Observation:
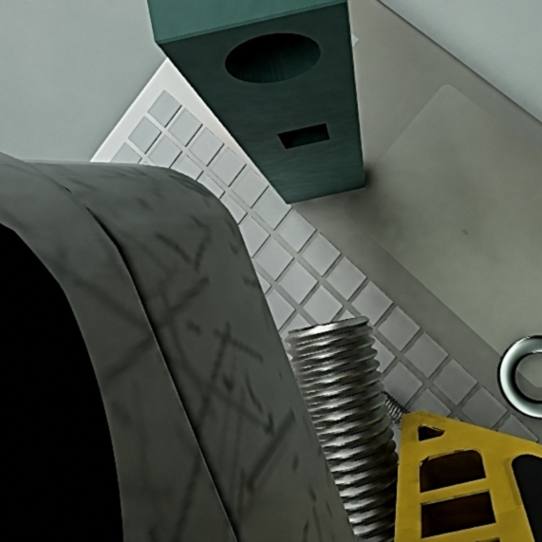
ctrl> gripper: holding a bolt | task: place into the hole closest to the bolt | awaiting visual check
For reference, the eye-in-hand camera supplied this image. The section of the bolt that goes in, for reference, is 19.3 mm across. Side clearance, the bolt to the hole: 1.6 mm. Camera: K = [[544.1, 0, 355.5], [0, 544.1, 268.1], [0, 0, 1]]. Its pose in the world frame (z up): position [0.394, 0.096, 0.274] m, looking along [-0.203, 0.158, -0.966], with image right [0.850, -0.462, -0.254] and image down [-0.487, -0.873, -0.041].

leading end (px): (326, 323)
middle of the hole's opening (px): (273, 60)
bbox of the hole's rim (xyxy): [224, 33, 320, 83]
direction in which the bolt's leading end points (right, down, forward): [-0.19, -0.98, 0.08]
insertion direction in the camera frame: [-0.21, -0.97, 0.10]
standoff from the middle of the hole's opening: 62.4 mm
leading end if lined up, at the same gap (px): (327, 322)
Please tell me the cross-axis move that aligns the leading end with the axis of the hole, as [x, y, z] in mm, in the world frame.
[-0.6, 0.2, -2.7]
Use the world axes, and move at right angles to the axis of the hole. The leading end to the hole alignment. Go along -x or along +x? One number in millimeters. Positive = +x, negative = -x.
-0.6
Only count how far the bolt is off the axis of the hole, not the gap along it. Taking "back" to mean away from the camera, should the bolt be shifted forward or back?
back
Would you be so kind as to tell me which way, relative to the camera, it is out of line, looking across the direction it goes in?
Toward the camera
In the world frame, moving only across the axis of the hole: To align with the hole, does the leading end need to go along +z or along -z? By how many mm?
2.7 mm -z
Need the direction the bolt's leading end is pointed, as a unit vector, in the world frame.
[0.30, 0.96, 0.01]
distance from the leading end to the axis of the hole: 2.8 mm
